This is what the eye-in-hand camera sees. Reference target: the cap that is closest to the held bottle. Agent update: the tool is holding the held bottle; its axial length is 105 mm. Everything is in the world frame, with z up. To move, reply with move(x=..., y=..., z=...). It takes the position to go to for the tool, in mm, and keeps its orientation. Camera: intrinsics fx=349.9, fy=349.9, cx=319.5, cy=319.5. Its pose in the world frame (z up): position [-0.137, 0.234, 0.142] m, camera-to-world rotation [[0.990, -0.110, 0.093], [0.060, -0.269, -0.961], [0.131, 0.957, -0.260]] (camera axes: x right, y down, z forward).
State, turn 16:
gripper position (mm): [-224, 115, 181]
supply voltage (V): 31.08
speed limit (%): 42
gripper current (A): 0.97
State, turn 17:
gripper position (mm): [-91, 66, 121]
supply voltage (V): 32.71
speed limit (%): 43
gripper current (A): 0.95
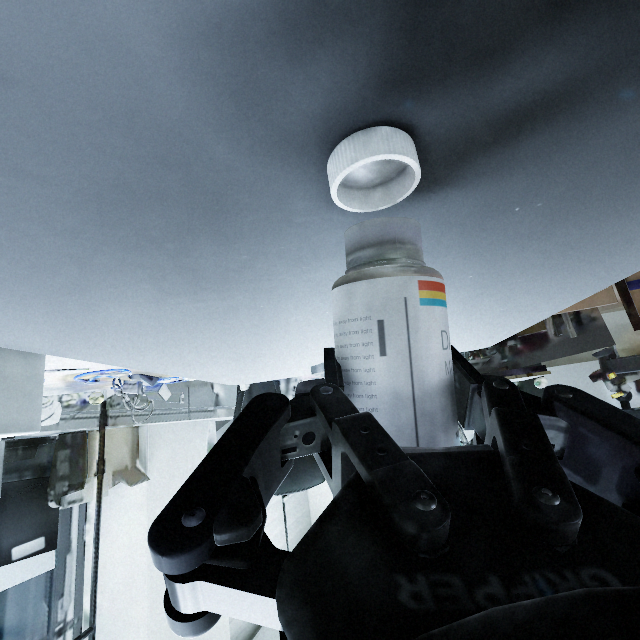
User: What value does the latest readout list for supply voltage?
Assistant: 32.71 V
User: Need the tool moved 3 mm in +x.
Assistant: move(x=-88, y=66, z=121)
